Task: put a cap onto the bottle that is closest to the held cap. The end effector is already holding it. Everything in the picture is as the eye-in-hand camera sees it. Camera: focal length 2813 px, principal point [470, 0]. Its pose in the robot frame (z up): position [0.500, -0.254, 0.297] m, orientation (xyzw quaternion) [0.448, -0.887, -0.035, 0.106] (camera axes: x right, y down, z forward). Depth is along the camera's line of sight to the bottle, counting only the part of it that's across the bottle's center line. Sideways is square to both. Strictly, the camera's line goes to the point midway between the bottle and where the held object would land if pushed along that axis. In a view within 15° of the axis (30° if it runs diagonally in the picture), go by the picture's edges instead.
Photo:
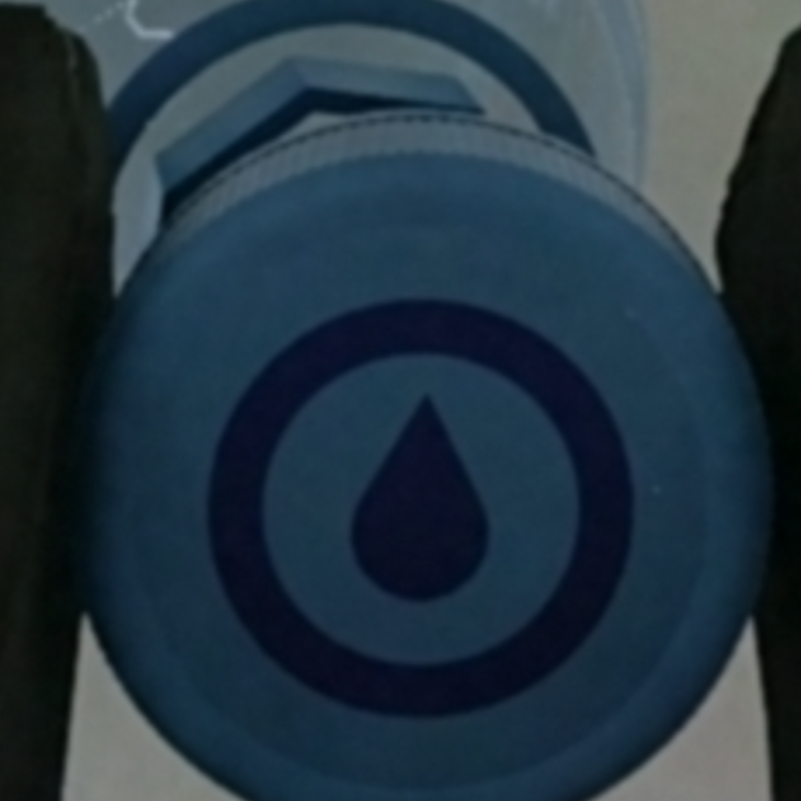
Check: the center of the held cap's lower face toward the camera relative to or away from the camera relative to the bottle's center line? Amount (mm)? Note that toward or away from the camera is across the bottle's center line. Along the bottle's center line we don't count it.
0 mm

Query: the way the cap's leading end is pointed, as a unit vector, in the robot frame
[-0.14, -0.05, -0.99]

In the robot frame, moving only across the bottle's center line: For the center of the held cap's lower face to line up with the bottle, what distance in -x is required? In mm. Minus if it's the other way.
0

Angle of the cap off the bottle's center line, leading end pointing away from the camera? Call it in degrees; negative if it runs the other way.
+7

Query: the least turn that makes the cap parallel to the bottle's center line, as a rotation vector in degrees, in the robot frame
[3, -8, 0]

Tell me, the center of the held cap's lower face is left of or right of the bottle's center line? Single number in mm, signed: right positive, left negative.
0
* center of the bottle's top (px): [361, 305]
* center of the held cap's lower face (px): [417, 437]
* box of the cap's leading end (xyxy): [84, 108, 747, 760]
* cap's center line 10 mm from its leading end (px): [420, 490]
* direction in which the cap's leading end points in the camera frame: [-0.03, -0.08, 1.00]
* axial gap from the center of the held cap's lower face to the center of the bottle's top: 23 mm
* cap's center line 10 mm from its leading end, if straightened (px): [448, 507]
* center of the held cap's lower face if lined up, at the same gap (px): [418, 431]
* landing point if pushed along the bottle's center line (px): [360, 310]
